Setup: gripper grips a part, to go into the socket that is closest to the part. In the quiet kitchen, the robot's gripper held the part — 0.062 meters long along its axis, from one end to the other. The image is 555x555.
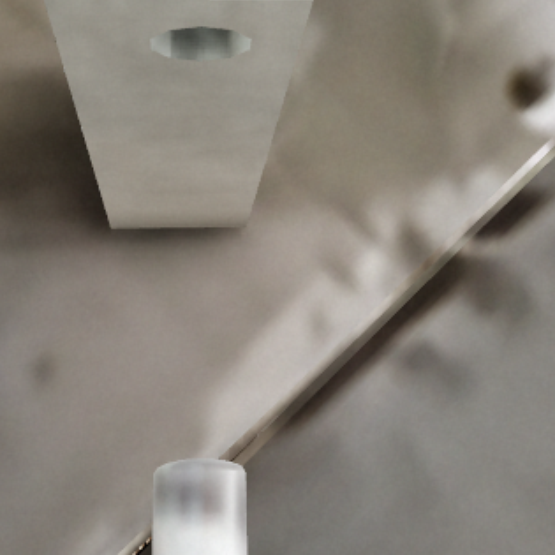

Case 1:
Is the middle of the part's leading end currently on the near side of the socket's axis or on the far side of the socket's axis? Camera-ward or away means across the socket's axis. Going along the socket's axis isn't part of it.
far side

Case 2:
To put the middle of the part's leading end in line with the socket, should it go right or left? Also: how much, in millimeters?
0.2 mm right

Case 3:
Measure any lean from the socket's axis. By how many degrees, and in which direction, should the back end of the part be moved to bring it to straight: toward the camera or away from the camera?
4°, away from the camera

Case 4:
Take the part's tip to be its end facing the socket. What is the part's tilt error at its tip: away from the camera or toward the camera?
The tip is off by 4° away from the camera.
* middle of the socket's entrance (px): [200, 44]
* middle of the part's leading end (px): [199, 458]
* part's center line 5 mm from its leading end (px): [199, 539]
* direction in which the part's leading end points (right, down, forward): [-0.02, -0.90, 0.44]
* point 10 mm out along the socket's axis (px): [201, 182]
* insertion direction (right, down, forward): [-0.02, -0.93, 0.37]
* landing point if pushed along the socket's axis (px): [198, 73]
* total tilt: 4°
